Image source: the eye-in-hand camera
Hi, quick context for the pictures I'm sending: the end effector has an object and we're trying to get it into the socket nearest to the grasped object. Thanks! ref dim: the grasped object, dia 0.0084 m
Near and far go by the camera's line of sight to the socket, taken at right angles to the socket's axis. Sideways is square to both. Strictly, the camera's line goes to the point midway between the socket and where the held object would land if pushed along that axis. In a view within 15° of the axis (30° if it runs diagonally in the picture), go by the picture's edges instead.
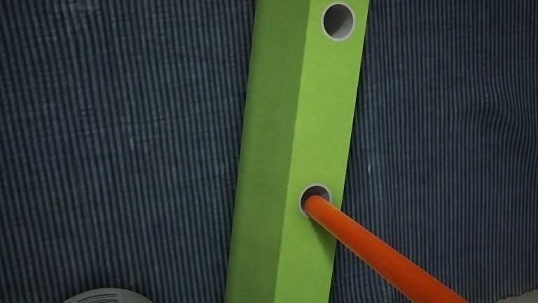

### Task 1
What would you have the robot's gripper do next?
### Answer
Swing the object's back end 3° up in the image and 4° away from the camera, pivoting on its leading end. Move the object 1.6 mm up in the image. Then slide it straight in.

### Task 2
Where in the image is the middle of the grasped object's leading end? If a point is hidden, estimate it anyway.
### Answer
x=314, y=205

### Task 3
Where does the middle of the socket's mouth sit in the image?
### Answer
x=315, y=201

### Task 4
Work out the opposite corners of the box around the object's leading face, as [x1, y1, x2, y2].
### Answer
[304, 194, 324, 215]

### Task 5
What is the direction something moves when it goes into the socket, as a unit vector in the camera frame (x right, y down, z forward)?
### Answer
[-0.36, -0.18, 0.92]

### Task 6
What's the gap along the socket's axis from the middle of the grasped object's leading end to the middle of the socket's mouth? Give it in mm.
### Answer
1.1 mm

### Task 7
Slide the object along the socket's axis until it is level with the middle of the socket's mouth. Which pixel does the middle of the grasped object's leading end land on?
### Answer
x=313, y=204
